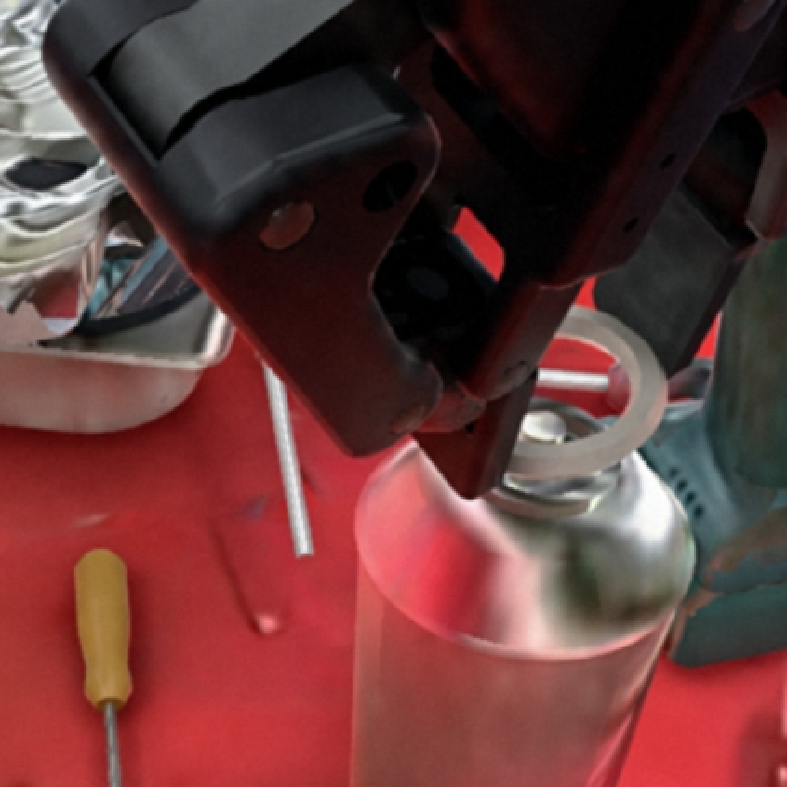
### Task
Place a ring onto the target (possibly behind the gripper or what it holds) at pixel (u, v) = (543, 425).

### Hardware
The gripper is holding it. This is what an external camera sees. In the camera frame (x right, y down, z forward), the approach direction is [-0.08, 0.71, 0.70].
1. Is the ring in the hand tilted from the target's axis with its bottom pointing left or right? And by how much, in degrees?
7° right
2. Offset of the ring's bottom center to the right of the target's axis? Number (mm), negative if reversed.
0
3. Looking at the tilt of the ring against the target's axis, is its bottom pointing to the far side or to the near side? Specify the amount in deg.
7° to the far side
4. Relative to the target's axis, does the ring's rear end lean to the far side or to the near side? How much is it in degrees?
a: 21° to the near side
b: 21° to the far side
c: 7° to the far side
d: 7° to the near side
d
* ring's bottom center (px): (546, 398)
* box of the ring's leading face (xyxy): [433, 322, 661, 484]
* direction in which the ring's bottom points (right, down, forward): [0.06, 0.63, 0.77]
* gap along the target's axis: 6 mm
